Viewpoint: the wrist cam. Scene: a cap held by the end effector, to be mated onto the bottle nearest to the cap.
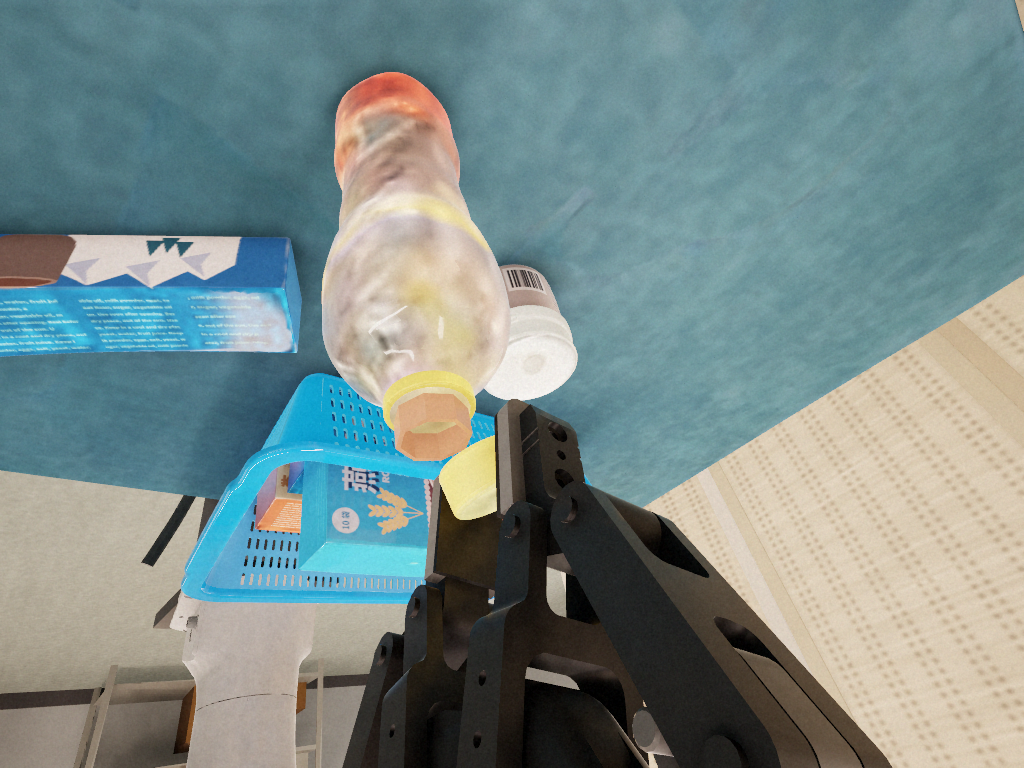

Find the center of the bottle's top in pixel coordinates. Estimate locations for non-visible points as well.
(434, 440)

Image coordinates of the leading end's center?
(482, 456)

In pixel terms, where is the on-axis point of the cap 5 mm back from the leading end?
(489, 470)

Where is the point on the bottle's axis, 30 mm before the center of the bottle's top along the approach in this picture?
(446, 530)

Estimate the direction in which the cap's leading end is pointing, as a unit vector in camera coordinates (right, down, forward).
[-0.45, -0.80, 0.41]

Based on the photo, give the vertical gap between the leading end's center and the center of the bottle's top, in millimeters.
9 mm

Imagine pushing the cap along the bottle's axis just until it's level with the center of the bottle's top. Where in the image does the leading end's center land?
(477, 432)

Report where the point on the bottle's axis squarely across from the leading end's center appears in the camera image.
(437, 465)

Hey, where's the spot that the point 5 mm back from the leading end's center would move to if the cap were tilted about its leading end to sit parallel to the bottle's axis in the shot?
(485, 470)

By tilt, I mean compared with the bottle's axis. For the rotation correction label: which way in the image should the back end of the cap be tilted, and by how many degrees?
Left, 15°

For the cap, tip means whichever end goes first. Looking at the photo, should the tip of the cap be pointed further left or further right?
It should be pointed further right.

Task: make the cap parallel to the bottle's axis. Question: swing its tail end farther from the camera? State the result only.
No

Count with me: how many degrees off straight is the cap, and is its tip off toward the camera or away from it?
11 degrees, toward the camera.

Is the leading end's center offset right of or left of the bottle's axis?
Right

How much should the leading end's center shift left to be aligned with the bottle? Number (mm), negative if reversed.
14
